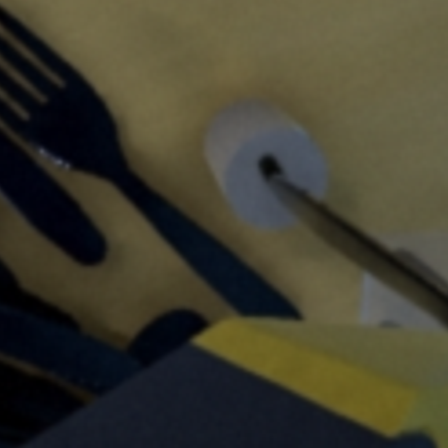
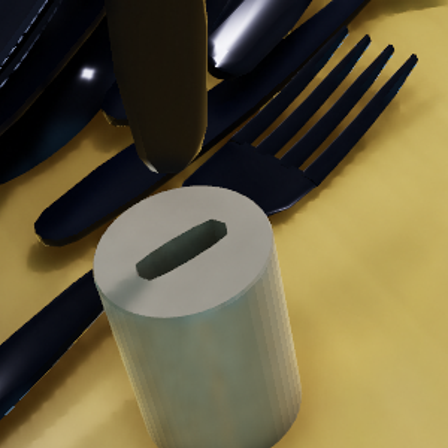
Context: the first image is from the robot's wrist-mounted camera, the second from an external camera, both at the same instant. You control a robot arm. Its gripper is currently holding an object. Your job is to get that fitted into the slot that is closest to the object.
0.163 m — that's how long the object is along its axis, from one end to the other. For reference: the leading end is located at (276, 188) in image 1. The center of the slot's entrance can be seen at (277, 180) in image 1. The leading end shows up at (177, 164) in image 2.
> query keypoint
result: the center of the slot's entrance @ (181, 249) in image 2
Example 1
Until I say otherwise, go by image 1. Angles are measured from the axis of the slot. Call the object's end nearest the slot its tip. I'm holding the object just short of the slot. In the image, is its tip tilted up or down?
Down
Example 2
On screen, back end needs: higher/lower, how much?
Lower, 4.0°
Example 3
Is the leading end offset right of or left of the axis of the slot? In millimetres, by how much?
3.0 mm left
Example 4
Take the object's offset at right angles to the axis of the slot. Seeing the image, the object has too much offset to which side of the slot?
The left
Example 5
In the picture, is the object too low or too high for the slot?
It's too high in the picture.
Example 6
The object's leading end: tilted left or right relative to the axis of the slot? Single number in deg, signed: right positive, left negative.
-5.7
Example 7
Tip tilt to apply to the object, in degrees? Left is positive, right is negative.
-5.7°
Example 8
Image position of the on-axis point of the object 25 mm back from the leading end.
(312, 215)
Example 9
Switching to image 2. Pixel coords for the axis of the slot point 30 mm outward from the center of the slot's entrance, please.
(135, 77)
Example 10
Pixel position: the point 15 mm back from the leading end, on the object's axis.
(163, 80)
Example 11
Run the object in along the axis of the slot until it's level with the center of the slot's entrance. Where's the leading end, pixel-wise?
(194, 232)
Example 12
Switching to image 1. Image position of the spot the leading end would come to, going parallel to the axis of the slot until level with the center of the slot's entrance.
(265, 172)
